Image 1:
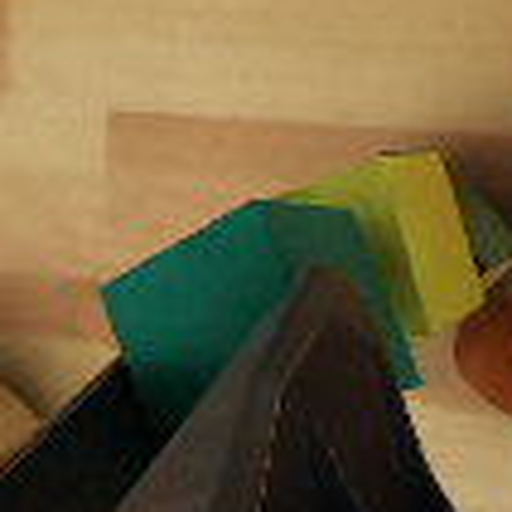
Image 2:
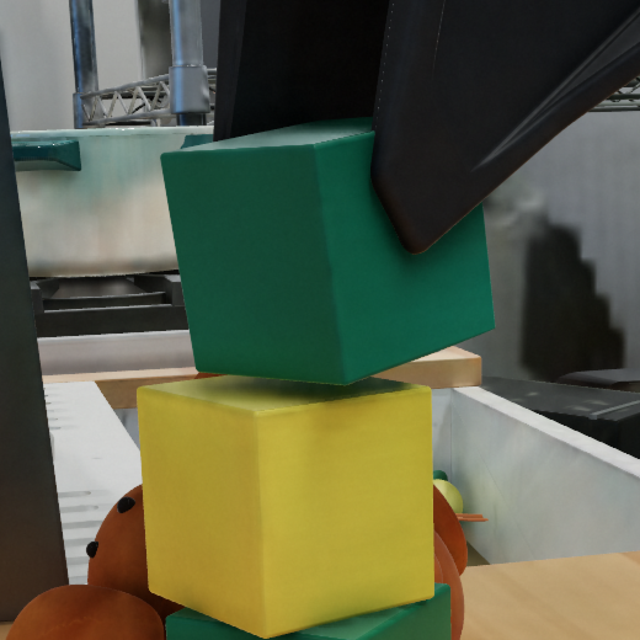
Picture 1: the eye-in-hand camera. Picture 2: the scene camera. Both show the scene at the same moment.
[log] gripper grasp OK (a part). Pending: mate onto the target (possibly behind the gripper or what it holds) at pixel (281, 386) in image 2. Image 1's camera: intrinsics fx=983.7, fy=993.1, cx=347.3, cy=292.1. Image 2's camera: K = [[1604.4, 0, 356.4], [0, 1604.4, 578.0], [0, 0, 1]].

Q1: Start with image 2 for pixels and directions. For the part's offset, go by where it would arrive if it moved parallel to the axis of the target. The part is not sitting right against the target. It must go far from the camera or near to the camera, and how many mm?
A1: Near to the camera, by 2.3 mm.
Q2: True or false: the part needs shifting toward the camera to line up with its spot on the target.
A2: True
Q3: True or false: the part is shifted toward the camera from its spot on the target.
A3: False
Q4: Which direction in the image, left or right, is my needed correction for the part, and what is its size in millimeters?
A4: Left, 8.7 mm
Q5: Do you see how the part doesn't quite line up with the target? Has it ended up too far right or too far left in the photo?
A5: It's ended up too far right.
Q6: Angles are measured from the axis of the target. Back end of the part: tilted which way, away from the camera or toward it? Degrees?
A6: Toward the camera, 4.1°
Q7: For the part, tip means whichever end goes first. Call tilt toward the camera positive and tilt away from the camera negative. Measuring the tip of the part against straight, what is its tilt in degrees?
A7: -4.1°
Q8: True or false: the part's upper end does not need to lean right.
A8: false
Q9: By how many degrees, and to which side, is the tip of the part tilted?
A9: 6.2° to the right
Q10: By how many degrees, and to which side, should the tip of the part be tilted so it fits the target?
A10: 6.2° to the left
